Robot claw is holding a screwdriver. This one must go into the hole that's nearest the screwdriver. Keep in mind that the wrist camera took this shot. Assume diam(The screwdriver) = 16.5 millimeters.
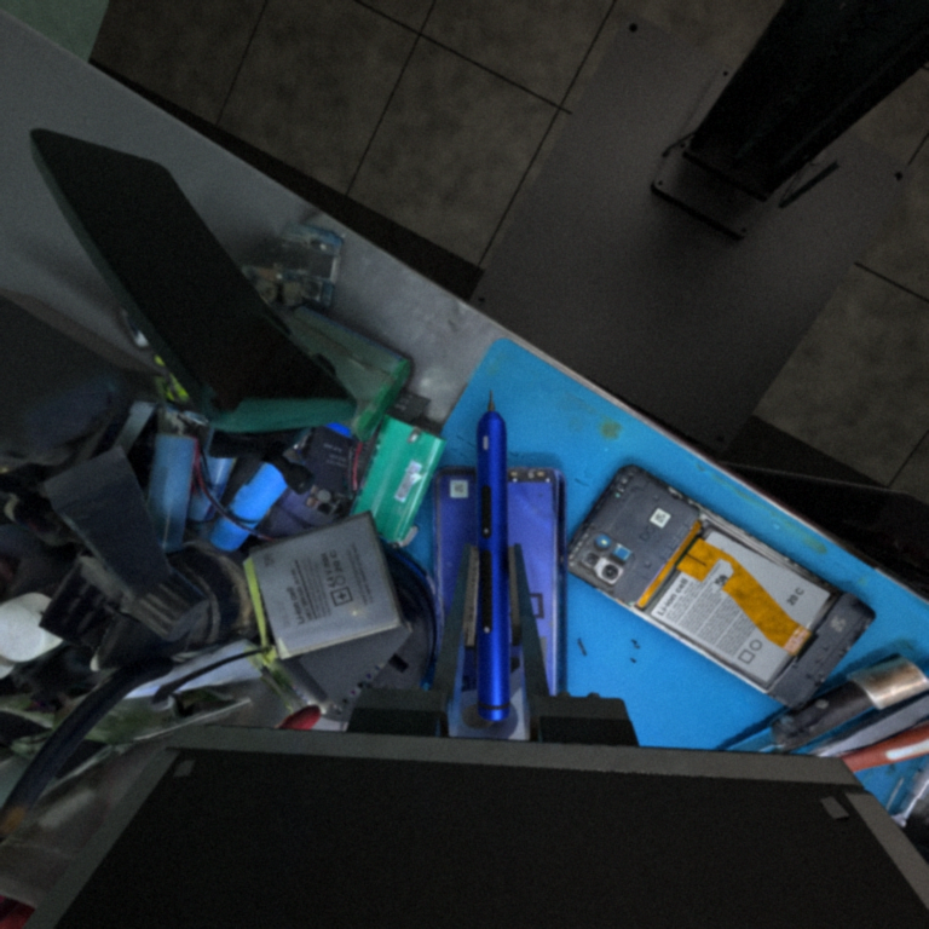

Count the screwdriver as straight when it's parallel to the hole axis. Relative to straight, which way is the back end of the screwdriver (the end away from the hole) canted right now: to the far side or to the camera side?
Far side
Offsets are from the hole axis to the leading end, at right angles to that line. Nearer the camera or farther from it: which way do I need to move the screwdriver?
Farther from it.
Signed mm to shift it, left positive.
8 mm
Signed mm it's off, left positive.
-8 mm
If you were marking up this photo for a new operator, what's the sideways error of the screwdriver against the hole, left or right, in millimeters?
Right, 8 mm
